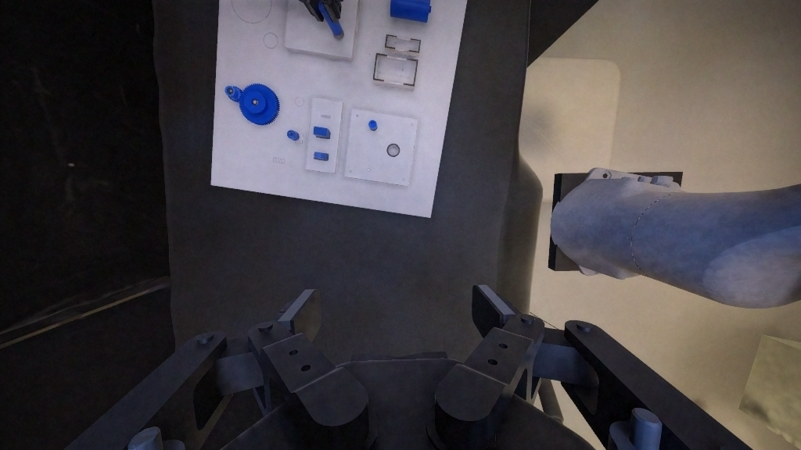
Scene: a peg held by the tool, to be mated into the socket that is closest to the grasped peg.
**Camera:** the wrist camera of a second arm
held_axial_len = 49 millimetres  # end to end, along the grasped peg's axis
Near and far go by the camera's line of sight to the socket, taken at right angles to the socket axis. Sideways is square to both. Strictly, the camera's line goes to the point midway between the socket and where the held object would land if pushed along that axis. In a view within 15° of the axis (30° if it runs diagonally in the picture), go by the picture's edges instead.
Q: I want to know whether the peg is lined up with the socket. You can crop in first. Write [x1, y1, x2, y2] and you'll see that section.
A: [290, 0, 390, 100]
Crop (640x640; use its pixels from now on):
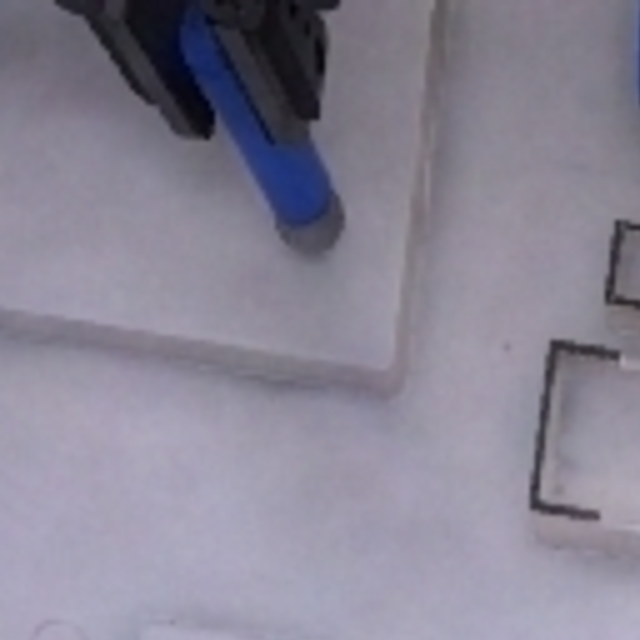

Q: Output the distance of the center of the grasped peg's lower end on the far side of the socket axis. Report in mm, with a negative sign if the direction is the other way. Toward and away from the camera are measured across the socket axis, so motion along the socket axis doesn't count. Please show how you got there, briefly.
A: Bottom at [300, 192], socket at [309, 216]
Gap along the axis ≈ 9.3 mm
Pushed straight in, it lands at [309, 215]
Its miss has a component of 0.0 px away from the camera
Scale that way ≈ 4.54 px/mm
Offset = 0.0 / 4.54 = 0.0 mm
Answer: 0.0

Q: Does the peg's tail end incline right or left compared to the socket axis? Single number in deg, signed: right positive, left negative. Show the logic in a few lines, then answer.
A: Bottom at [300, 192]
10 mm back along its center line: [285, 163]
If it were straight, that would be at [290, 165]
The difference has a component of 4.0 px left
At about 4.36 px/mm, that's 4.0 / 4.36 = 0.9 mm
Its tail end leans asin(0.9 / 10) = 5° that way, so its bottom points right
Answer: -5

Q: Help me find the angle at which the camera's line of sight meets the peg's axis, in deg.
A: 36 deg

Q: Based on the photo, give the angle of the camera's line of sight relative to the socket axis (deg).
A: 30 deg

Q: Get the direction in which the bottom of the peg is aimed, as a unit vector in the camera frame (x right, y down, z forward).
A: [0.11, -0.09, 0.99]
